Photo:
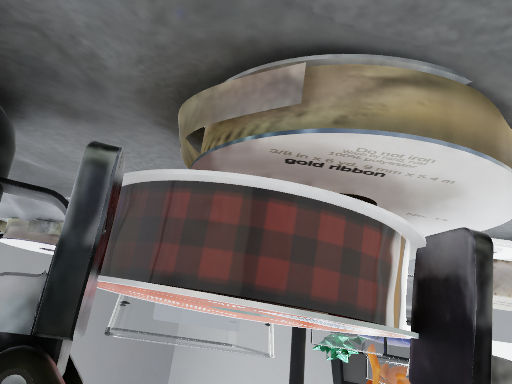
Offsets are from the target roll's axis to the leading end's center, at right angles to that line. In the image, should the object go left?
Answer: No
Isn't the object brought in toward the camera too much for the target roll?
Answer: No
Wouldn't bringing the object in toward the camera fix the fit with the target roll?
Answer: Yes
